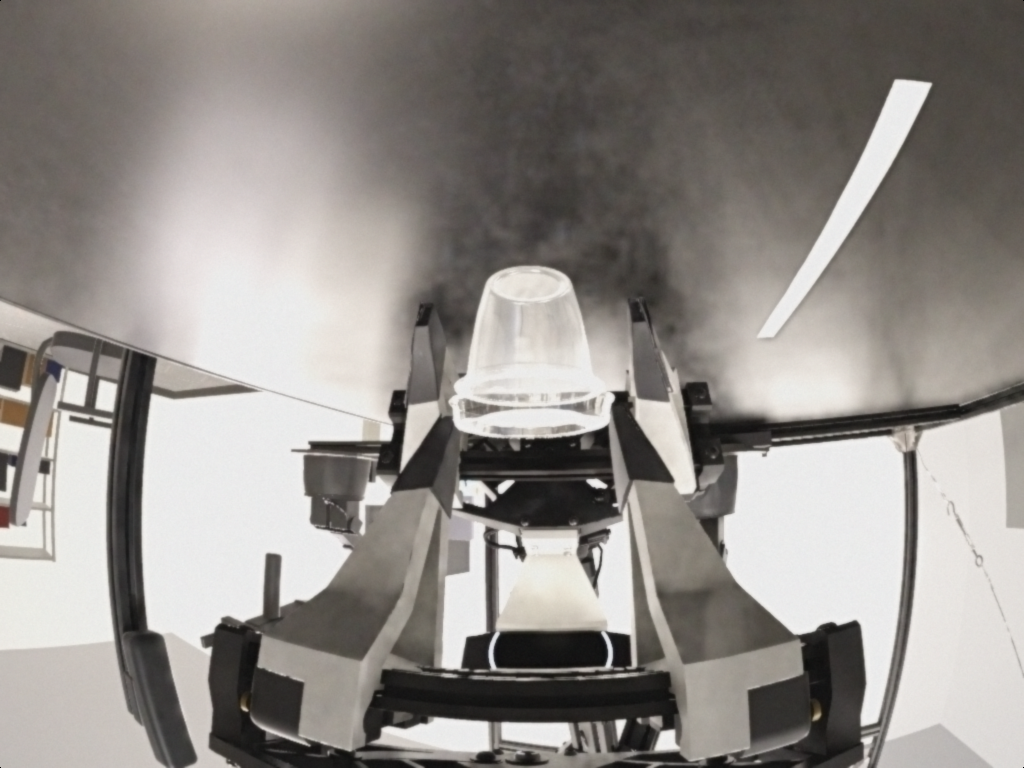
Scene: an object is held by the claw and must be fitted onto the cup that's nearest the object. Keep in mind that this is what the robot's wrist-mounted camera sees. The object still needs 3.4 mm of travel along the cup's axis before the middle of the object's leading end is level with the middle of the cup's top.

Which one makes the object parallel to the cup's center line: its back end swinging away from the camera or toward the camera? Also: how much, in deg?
away, 1°

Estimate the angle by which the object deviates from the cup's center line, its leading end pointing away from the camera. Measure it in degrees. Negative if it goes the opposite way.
1

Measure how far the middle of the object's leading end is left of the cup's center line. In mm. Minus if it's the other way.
-0.6

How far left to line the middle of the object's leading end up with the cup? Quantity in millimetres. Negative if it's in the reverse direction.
0.6

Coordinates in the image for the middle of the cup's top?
(529, 393)

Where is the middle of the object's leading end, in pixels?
(531, 402)

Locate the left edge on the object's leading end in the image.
(448, 404)

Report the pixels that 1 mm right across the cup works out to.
3.4

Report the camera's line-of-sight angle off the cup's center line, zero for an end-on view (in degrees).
78°

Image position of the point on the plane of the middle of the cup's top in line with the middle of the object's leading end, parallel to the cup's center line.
(531, 391)

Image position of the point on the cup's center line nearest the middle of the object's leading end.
(529, 404)
